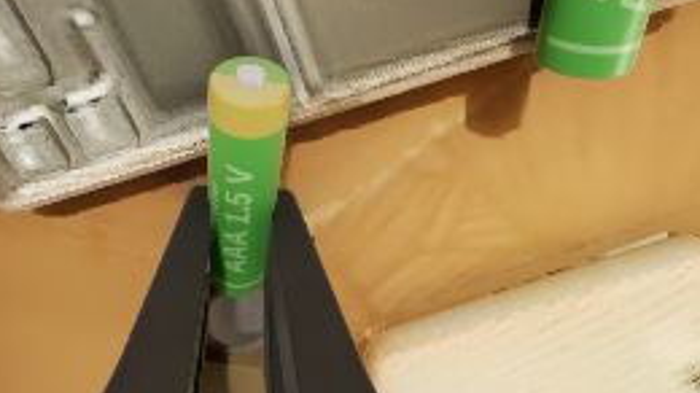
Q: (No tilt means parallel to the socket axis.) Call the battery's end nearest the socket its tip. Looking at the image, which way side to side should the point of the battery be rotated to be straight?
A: Right

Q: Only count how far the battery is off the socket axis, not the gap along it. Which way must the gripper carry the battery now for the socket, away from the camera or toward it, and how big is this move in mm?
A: Toward the camera, 3.5 mm.

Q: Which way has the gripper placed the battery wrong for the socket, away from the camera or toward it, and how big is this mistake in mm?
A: Away from the camera, 3.5 mm.

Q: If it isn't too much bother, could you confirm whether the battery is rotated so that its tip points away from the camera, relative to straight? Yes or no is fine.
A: Yes

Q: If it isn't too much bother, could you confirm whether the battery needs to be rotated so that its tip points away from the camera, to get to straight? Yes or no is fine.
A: No

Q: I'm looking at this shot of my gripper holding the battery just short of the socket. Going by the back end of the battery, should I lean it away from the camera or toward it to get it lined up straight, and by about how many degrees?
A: Away from the camera, 11.2°
